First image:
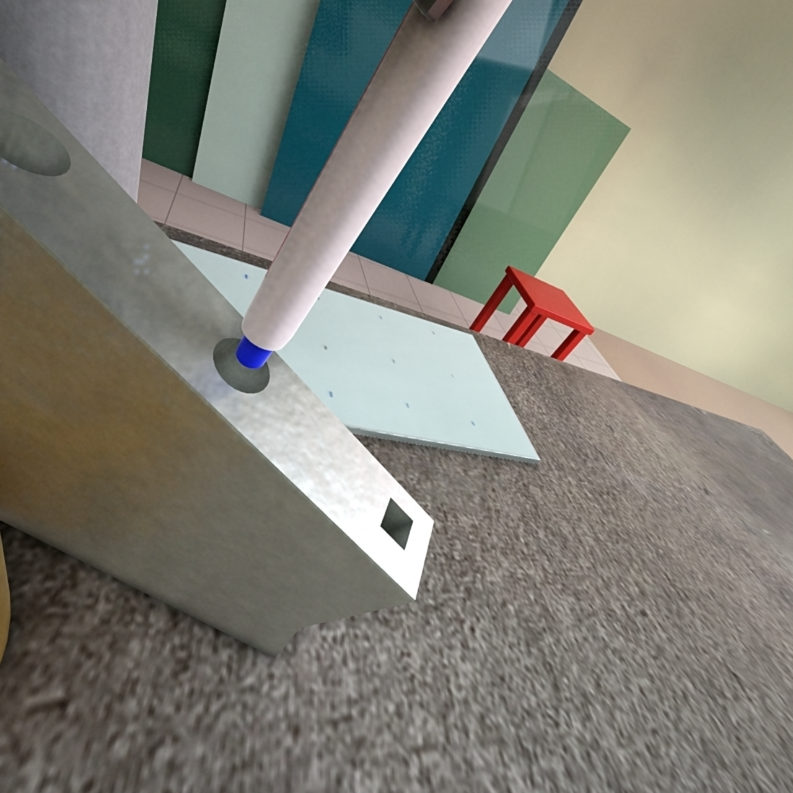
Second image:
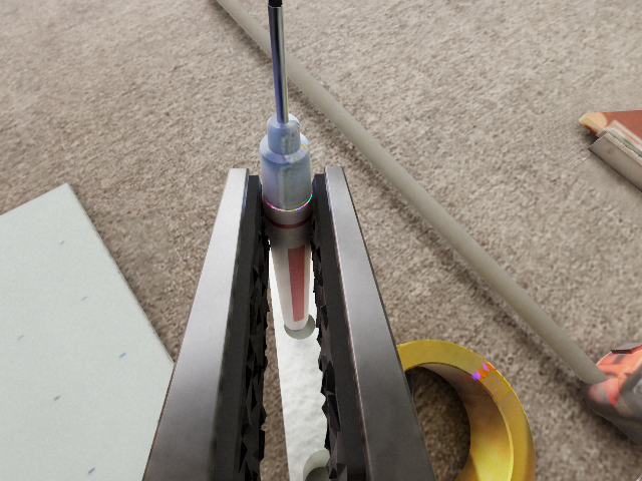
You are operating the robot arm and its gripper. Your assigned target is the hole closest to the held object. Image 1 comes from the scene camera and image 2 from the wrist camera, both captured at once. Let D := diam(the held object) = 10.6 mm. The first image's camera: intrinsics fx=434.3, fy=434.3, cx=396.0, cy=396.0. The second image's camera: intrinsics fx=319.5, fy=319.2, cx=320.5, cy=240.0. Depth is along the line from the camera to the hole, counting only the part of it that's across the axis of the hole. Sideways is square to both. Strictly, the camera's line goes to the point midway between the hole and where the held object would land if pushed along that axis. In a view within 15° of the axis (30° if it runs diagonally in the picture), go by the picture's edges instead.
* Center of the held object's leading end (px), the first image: (248, 359)
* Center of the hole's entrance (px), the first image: (242, 365)
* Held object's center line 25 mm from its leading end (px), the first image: (298, 275)
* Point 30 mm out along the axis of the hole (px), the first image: (331, 291)
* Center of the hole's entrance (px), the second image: (299, 324)
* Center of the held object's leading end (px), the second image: (296, 324)
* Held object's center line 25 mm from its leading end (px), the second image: (294, 304)
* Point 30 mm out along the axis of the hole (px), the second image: (298, 283)
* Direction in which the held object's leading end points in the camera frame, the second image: [-0.05, 0.52, 0.85]
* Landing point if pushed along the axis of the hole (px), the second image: (296, 325)
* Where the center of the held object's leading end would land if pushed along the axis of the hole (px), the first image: (246, 361)
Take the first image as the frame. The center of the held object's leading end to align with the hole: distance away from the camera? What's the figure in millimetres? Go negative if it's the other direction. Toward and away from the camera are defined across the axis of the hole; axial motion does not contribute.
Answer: -2
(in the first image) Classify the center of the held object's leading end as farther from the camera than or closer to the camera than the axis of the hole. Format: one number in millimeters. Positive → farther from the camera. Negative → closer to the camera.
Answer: 2
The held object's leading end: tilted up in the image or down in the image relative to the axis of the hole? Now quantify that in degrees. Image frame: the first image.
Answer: 14° down
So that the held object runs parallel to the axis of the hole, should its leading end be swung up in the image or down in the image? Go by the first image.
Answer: Up
